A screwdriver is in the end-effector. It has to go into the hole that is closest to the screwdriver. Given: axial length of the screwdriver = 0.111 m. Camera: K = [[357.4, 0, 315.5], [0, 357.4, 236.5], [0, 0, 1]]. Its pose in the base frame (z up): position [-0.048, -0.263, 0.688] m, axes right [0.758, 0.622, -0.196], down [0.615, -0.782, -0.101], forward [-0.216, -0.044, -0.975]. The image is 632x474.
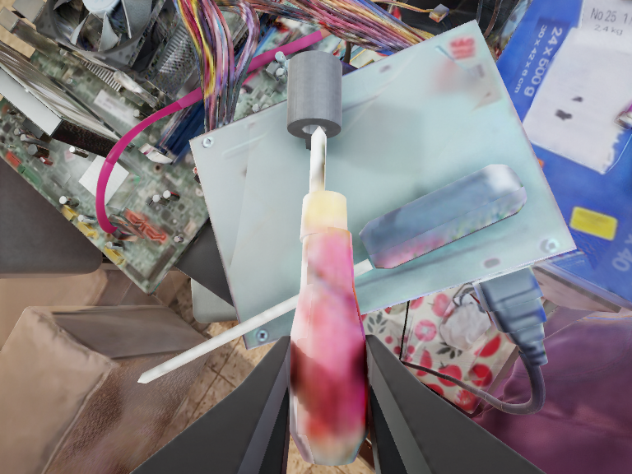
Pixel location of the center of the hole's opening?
(314, 129)

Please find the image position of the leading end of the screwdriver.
(319, 125)

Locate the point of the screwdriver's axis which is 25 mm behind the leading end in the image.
(317, 184)

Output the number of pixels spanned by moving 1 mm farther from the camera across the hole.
1.0

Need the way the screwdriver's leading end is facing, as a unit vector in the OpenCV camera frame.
[0.03, -0.94, 0.34]

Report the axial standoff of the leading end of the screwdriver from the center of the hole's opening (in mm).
2.1

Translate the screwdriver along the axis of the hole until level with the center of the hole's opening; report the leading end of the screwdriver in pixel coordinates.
(319, 120)

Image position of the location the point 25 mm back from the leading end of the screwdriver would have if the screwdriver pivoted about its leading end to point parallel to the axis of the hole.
(318, 190)

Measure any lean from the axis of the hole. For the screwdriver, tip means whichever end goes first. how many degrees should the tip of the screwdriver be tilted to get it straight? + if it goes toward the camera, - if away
+14°

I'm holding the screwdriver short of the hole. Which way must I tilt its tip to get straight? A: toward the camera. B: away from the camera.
A

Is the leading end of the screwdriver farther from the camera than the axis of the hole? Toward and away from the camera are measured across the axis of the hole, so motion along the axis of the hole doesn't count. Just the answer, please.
No

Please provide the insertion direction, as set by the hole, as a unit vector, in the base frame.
[-0.62, 0.78, 0.00]

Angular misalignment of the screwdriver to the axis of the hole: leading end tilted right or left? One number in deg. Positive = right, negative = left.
+1

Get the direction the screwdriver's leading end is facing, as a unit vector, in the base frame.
[-0.63, 0.74, -0.24]

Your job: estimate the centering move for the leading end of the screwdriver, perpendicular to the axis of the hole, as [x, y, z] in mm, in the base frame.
[-3.0, -2.4, -8.6]

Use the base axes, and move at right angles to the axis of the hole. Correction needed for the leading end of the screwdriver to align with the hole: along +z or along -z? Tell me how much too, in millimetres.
8.6 mm -z
